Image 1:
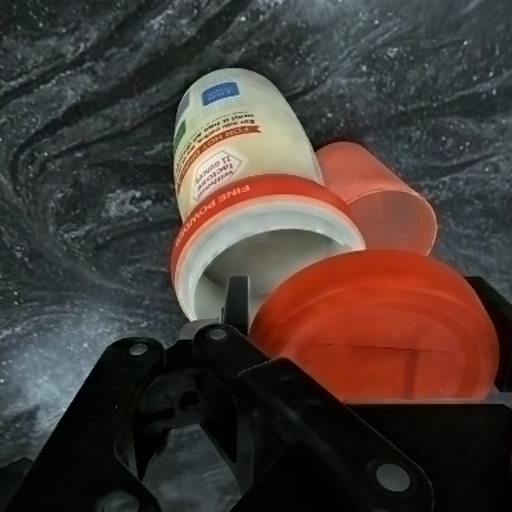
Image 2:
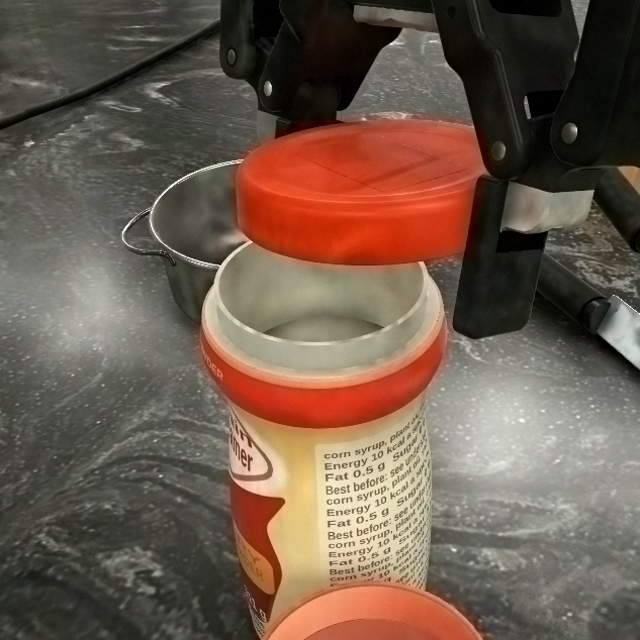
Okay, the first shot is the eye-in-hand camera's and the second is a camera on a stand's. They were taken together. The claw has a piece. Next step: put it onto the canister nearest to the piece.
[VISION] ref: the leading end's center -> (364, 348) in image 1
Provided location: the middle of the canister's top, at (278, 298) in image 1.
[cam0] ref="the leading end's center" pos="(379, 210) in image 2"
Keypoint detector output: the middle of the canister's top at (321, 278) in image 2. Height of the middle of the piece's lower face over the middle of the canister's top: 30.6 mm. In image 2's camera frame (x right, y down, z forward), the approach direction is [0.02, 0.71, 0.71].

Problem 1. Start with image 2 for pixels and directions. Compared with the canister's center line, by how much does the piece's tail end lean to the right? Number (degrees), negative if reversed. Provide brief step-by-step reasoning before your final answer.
Leading end at (379, 210)
10 mm back along its center line: (378, 172)
If it were straight, that would be at (379, 174)
The difference has a component of 1.1 px to the left
At about 3.9 px/mm, that's 1.1 / 3.9 = 0.3 mm
Its tail end leans asin(0.3 / 10) = 2° that way, so its leading end points to the right
Answer: -2
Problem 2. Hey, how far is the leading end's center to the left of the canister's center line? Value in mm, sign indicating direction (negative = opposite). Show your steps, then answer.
Leading end at (379, 210), canister at (321, 278)
Gap along the axis ≈ 30.6 mm
Pushed straight on, it lands at (377, 306)
Its miss has a component of 56.5 px to the right
Scale that way ≈ 3.42 px/mm
Offset = 56.5 / 3.42 = 16.5 mm
Answer: -16.5
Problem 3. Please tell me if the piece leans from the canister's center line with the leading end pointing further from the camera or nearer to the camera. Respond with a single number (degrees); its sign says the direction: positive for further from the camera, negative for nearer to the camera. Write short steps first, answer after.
Leading end at (379, 210)
10 mm back along its center line: (378, 172)
If it were straight, that would be at (379, 174)
The difference has a component of 3.2 px further from the camera
At about 1.89 px/mm, that's 3.2 / 1.89 = 1.7 mm
Its tail end leans asin(1.7 / 10) = 10° that way, so its leading end points nearer to the camera
Answer: -10
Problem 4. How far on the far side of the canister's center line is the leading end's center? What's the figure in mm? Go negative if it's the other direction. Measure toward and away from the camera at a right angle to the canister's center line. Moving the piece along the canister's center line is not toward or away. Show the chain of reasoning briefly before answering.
Image 2: leading end at (379, 210), canister at (321, 278)
Image 1: leading end at (364, 348), canister at (278, 298)
Let g be the gap along the axis, d the offset away from image 2's camera, and s the offset to the right in image 2
s ≈ 16.5 mm
In image 2 it looks 17.1 mm out along the axis: 0.83 g + 0.55 d - 0.02 s = 17.1
In image 1 it looks 22.1 mm out along the axis: 0.7 g - 0.56 d - 0.45 s = 22.1
Solving: g = 30.6 mm, d = -14.5 mm
Answer: -14.5
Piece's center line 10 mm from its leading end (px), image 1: (371, 372)
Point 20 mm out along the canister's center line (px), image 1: (289, 339)
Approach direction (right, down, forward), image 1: [-0.17, -0.58, 0.79]
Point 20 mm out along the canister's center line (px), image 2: (318, 218)
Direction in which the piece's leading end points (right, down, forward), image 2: [0.05, 0.82, 0.57]
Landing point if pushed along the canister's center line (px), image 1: (337, 284)
